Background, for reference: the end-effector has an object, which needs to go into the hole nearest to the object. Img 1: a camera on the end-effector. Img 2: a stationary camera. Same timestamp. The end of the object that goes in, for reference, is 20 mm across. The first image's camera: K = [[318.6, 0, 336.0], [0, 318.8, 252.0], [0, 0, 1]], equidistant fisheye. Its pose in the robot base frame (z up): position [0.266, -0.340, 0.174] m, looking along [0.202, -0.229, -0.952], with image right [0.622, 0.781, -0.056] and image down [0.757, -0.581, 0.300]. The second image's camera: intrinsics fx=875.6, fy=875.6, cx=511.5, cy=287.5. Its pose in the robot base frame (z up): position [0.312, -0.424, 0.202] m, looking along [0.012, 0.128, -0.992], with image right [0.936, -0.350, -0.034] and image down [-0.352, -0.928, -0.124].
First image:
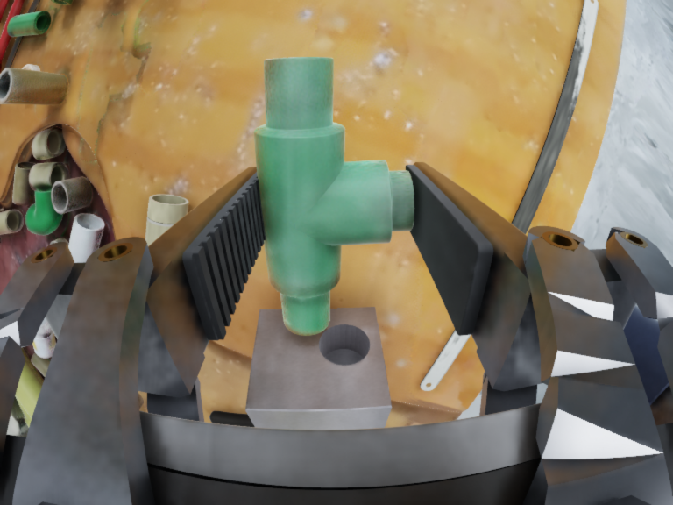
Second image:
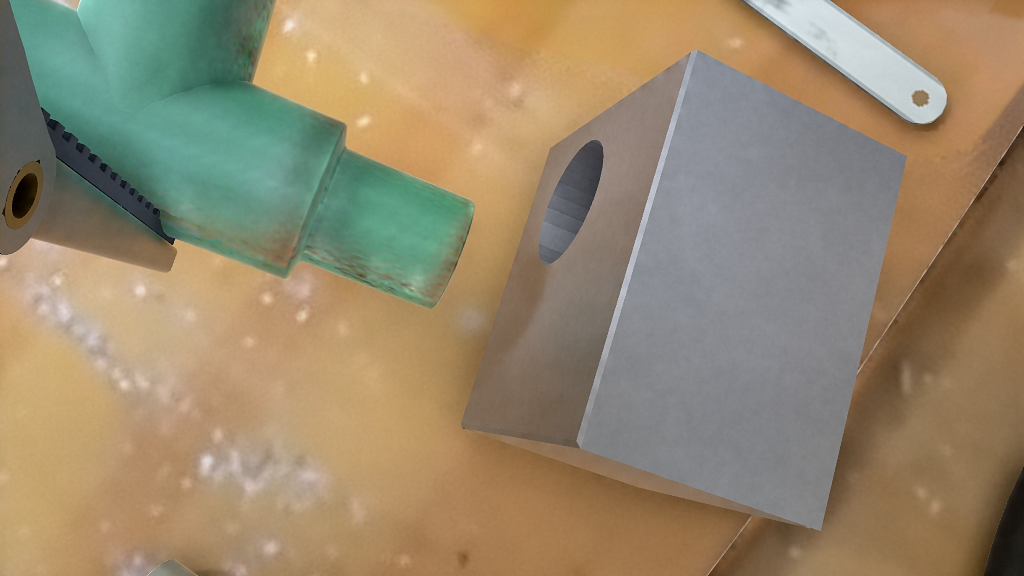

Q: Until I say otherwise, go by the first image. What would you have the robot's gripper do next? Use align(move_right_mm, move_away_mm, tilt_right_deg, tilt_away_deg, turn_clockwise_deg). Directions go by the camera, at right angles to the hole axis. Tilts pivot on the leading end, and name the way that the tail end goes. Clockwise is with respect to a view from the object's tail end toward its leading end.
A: align(16.3, -1.9, -1, -4, 0)
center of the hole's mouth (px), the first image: [344, 343]
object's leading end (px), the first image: [306, 319]
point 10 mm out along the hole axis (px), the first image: [345, 330]
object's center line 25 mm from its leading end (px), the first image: [303, 272]
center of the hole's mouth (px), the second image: [569, 202]
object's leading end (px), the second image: [453, 256]
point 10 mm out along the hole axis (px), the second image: [518, 180]
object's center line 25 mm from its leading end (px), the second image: [311, 201]
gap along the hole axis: 1.6 cm
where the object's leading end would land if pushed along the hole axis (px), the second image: [538, 289]
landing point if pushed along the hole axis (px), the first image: [309, 341]
